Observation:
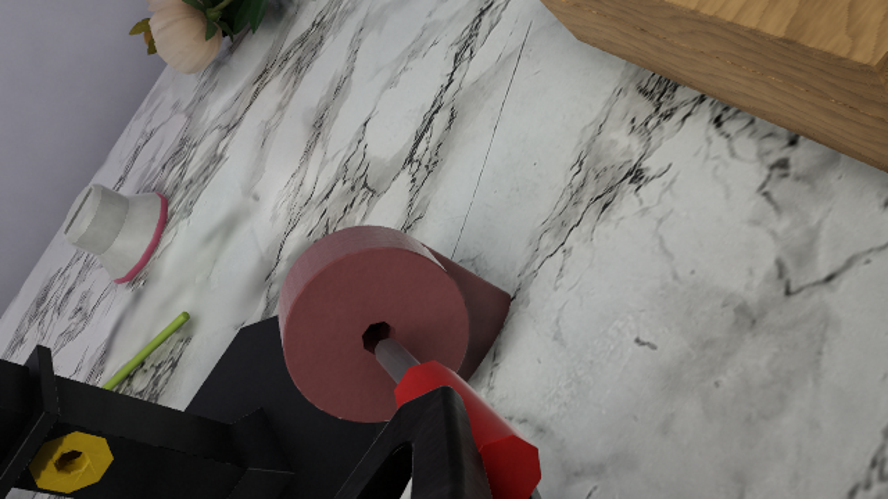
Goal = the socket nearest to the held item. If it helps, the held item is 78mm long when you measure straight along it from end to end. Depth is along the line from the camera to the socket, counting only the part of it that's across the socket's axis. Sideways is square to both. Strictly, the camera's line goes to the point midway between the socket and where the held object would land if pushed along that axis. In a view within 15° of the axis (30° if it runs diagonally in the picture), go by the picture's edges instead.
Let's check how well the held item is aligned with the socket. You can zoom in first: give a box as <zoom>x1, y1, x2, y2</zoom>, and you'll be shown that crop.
<zoom>320, 280, 460, 420</zoom>
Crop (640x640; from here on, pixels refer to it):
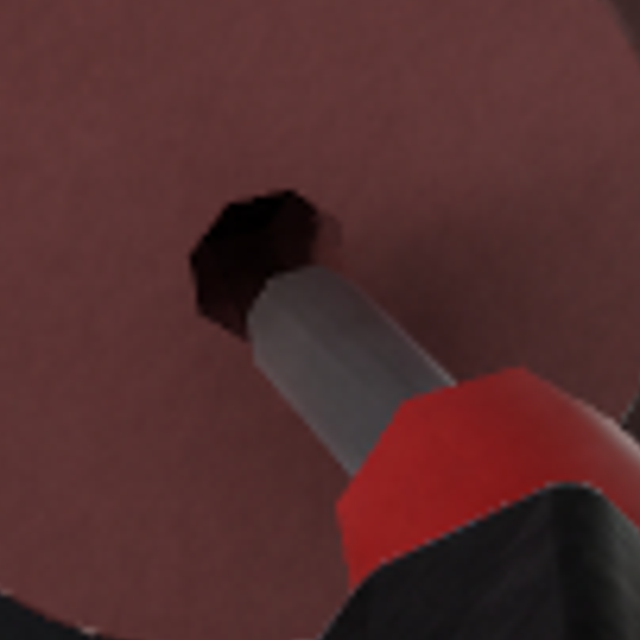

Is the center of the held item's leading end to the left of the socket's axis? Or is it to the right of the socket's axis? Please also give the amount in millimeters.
Left, 0.1 mm

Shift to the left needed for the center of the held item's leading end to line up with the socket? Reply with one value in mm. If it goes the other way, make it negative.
-0.1

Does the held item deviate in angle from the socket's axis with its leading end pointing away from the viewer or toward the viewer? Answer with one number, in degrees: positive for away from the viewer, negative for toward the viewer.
2

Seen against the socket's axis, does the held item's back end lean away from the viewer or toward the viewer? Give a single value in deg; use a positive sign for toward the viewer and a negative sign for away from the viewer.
2
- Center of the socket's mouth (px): (270, 267)
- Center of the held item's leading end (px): (284, 298)
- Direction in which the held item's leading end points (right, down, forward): [-0.36, -0.19, 0.92]

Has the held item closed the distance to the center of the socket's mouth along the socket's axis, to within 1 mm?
No
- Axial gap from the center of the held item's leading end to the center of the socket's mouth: 6.0 mm
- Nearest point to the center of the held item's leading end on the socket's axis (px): (288, 305)
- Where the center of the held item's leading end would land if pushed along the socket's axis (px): (266, 260)
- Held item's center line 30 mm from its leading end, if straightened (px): (390, 524)
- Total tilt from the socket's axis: 7°
